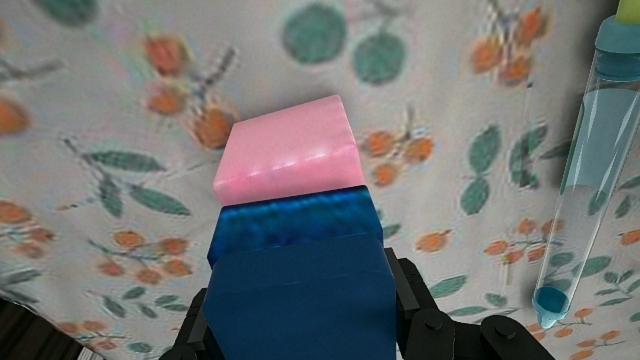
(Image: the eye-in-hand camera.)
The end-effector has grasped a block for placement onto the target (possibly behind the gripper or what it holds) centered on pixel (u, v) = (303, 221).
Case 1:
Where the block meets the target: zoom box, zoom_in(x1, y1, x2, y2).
zoom_in(120, 40, 440, 360)
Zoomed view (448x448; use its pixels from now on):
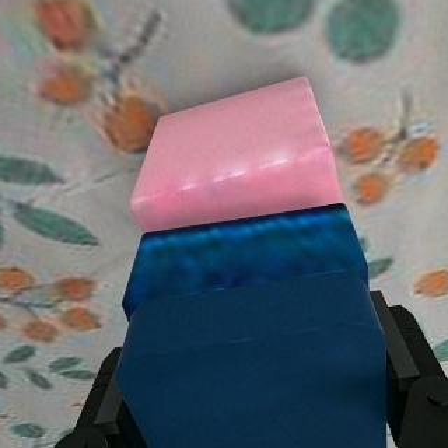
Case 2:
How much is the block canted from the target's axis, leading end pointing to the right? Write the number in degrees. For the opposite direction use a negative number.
-1
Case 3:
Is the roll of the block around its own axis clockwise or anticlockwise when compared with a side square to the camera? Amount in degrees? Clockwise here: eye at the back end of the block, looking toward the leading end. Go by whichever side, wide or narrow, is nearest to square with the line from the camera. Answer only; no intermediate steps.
anticlockwise, 6°
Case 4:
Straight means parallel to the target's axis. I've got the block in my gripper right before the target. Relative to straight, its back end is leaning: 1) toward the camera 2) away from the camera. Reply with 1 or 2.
1
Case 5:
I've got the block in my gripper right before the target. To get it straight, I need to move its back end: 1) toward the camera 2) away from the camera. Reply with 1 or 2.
2
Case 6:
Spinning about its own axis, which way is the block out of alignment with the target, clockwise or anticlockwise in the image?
It's out clockwise.
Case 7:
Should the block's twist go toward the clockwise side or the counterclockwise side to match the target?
counterclockwise
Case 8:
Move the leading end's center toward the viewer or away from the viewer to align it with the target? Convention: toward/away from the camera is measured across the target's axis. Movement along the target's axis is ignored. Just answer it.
toward
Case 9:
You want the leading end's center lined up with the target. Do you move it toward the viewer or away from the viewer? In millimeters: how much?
toward, 3.2 mm
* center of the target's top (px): (256, 254)
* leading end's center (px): (259, 291)
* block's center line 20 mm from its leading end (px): (261, 335)
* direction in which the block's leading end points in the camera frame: [-0.08, -0.50, 0.86]
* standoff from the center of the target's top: 15.1 mm
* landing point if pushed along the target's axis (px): (257, 260)
